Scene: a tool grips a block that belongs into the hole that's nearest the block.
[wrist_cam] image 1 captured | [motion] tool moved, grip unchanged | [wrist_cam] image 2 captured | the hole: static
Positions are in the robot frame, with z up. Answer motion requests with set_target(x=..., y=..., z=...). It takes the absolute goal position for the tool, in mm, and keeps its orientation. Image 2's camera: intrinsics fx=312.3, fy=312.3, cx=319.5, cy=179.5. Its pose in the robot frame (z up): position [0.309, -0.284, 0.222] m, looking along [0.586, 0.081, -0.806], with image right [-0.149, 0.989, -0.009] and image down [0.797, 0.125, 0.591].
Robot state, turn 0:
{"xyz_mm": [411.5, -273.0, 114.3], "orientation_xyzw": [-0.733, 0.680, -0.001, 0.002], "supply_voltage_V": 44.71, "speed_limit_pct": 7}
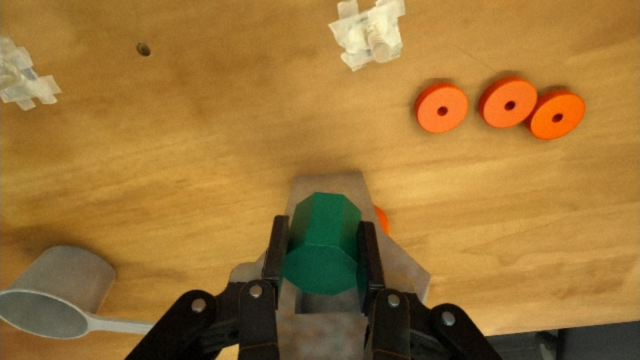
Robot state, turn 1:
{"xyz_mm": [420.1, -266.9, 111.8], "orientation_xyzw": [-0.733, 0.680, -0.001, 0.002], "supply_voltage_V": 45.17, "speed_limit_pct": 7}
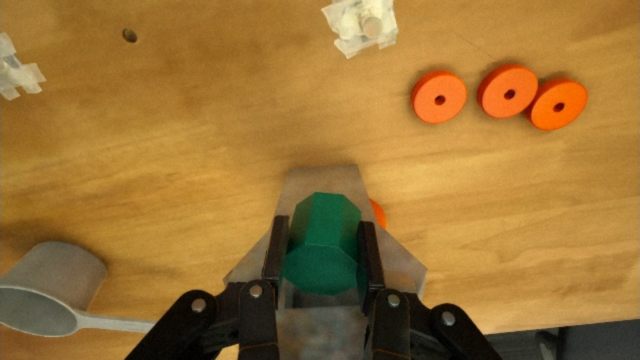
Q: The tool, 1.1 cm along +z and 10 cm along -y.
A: set_target(x=420.1, y=-366.9, z=122.8)
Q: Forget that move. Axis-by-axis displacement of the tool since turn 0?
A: [8.6, 6.1, -2.5]
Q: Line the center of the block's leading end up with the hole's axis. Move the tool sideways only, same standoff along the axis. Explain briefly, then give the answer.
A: Now at [420.1, -266.9, 111.8]
Move by [0.1, -0.2, 2.9]
x: 420.1 + 0.1 = 420.2
y: -266.9 - 0.2 = -267.1
z: 111.8 + 2.9 = 114.7
=> set_target(x=420.2, y=-267.1, z=114.7)
